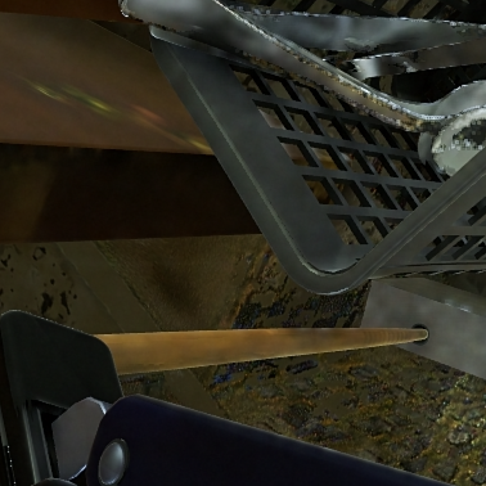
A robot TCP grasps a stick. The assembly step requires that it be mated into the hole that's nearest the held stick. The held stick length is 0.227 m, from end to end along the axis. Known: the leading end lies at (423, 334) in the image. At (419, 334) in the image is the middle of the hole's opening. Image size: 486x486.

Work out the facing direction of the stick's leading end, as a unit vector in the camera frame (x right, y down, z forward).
[0.53, -0.04, 0.84]
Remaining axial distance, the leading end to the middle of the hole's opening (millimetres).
1.2 mm
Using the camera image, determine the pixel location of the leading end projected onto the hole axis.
(417, 334)
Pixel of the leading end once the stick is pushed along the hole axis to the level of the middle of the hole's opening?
(425, 333)
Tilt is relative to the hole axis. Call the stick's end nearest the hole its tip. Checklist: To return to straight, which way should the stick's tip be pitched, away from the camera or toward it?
The tip should be pitched 6° toward the camera.
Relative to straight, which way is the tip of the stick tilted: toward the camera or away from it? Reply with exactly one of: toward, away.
away
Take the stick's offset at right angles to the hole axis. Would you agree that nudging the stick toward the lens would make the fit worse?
Yes
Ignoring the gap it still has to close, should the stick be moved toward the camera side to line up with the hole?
No
